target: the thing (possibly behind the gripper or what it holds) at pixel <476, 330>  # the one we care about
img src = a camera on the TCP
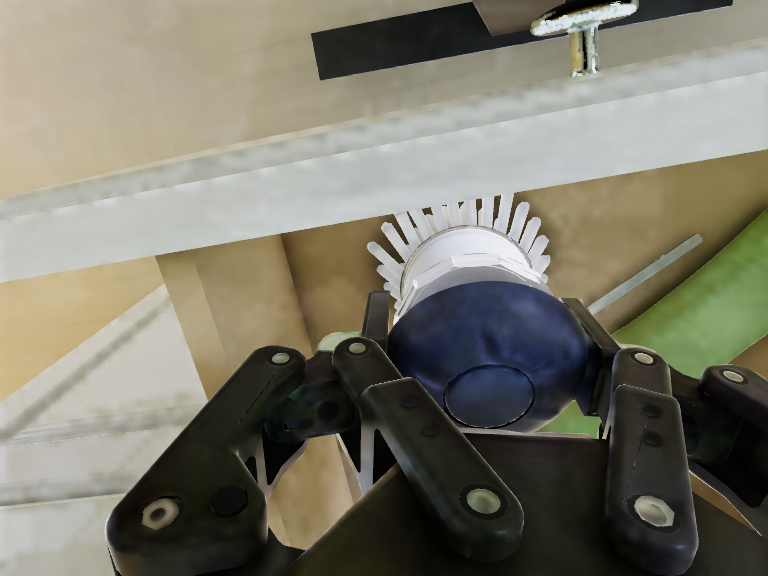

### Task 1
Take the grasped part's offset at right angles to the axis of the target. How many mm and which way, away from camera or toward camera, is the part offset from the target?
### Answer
3 mm away from the camera.
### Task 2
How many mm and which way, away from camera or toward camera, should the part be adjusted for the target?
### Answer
3 mm toward the camera.
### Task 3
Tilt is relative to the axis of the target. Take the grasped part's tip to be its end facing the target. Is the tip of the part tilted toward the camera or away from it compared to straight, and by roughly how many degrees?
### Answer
Toward the camera, 14°
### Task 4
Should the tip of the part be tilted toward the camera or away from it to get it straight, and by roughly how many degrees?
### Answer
Away from the camera, 14°
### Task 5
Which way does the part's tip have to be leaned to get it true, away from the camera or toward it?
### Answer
Away
